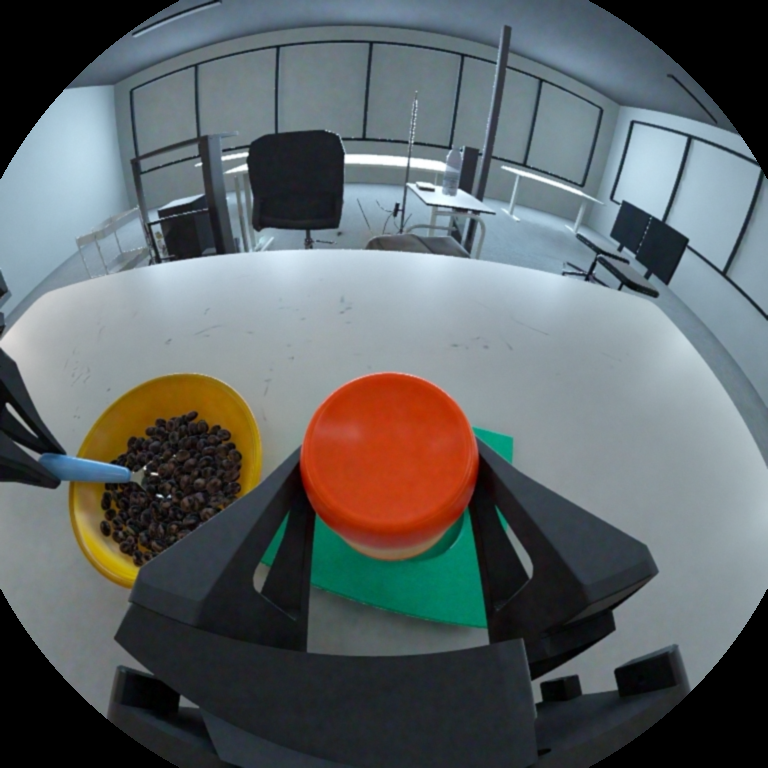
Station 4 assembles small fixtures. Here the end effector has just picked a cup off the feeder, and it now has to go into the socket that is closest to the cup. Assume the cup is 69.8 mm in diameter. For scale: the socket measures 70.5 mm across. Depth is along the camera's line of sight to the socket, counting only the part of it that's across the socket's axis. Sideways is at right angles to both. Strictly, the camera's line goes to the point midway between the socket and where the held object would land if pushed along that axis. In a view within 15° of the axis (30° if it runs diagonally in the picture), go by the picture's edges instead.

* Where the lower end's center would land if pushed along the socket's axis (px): (389, 503)
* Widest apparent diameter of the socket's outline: 120 px
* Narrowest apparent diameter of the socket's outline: 110 px
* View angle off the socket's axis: 22°
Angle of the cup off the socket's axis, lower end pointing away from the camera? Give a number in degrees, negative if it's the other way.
13
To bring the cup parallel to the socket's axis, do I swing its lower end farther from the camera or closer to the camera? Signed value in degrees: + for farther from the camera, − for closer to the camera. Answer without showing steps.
-13
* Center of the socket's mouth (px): (411, 502)
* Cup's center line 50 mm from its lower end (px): (390, 475)
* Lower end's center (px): (391, 497)
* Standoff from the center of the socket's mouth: 10.0 mm
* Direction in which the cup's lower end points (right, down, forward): [0.03, 0.52, 0.85]
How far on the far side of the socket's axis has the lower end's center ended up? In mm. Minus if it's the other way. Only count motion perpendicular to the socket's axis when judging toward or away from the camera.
-5.0
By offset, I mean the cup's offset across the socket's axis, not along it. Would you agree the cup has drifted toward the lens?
Yes
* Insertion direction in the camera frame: [-0.07, 0.67, 0.74]
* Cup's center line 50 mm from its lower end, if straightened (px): (403, 453)
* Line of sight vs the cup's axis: 10°
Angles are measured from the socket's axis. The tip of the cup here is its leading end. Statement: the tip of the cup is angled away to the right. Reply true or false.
true
